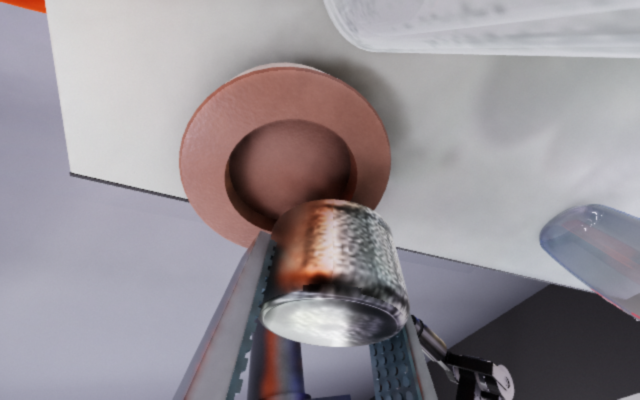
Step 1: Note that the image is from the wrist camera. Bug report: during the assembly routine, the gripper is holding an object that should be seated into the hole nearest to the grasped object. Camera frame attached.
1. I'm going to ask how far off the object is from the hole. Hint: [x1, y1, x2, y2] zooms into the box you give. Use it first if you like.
[100, 50, 450, 400]
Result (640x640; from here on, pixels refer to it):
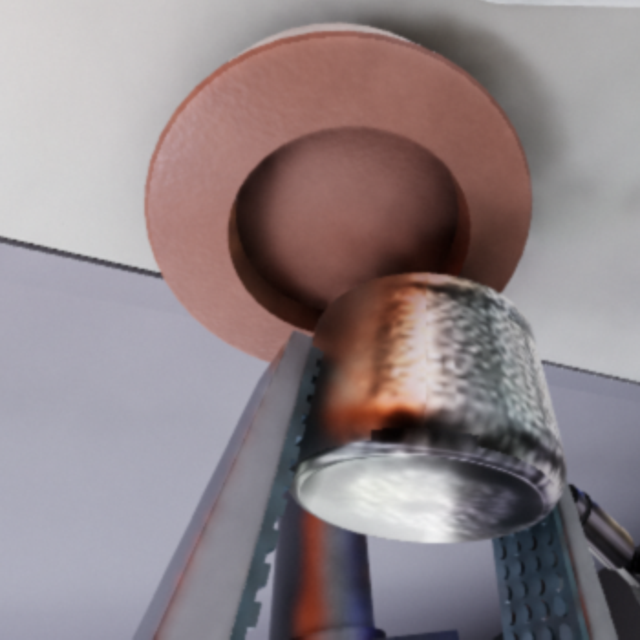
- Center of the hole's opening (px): (356, 249)
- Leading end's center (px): (422, 352)
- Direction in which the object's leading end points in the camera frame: [0.06, -0.66, 0.75]
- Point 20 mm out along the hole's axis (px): (362, 294)
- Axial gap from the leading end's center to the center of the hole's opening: 13.1 mm
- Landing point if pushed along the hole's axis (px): (413, 322)
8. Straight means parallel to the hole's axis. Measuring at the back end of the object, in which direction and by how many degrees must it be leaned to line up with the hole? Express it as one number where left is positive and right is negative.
-14.0°
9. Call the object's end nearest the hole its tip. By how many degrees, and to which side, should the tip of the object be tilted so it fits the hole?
14.0° to the left
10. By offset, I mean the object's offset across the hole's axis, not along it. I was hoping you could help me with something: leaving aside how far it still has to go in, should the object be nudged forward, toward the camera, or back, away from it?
forward
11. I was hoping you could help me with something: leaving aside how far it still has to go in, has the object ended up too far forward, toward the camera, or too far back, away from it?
back
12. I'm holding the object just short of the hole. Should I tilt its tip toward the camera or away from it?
Away from the camera.
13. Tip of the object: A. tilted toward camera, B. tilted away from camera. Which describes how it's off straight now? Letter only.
A
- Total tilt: 14.5°
